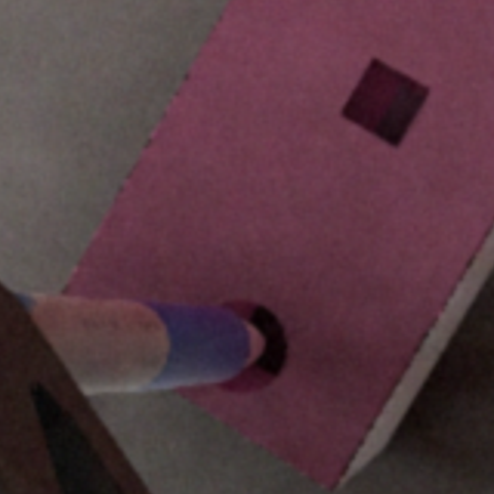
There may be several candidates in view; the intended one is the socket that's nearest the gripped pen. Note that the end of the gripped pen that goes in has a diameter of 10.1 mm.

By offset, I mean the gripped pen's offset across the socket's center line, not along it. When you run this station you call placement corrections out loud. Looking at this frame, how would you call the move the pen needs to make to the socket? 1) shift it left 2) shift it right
1

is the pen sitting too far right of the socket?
yes

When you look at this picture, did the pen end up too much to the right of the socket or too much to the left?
right

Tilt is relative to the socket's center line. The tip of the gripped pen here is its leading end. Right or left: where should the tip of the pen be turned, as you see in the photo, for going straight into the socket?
left

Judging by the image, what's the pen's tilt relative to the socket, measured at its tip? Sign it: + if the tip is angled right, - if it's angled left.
2°

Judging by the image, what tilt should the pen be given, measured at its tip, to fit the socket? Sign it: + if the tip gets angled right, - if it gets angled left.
-2°

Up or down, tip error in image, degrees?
Down 3°

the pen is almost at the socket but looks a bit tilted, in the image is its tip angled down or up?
its tip is angled down.
